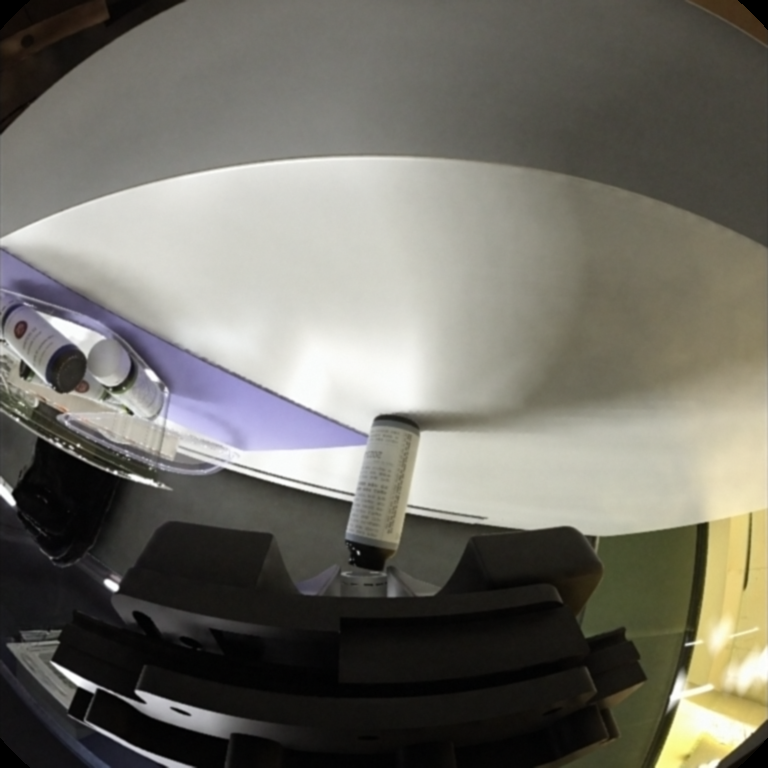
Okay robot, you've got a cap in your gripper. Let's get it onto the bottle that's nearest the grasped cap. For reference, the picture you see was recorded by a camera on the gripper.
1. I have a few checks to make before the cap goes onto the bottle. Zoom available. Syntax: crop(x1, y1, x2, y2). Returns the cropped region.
crop(310, 520, 410, 620)
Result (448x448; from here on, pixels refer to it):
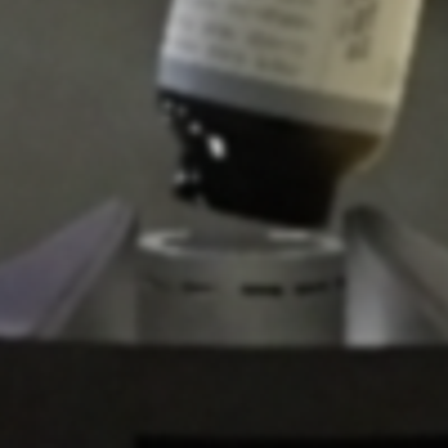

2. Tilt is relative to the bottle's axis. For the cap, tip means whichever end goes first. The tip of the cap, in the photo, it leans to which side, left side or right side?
left

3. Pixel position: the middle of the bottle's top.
[250, 211]

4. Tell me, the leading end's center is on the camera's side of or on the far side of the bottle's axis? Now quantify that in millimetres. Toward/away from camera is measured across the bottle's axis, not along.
Hard to tell from this view: probably between 12 mm to the camera's side and 7 mm to the far side. A closer look or another angle would help.

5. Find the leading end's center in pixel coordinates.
[241, 243]

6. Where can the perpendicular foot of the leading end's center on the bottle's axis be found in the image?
[242, 244]

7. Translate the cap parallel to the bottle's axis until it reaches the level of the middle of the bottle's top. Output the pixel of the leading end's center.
[249, 210]

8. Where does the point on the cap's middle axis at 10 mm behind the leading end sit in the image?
[240, 338]

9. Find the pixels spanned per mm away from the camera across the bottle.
1.0

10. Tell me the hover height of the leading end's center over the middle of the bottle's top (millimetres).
4

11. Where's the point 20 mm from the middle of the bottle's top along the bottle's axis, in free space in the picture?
[207, 395]
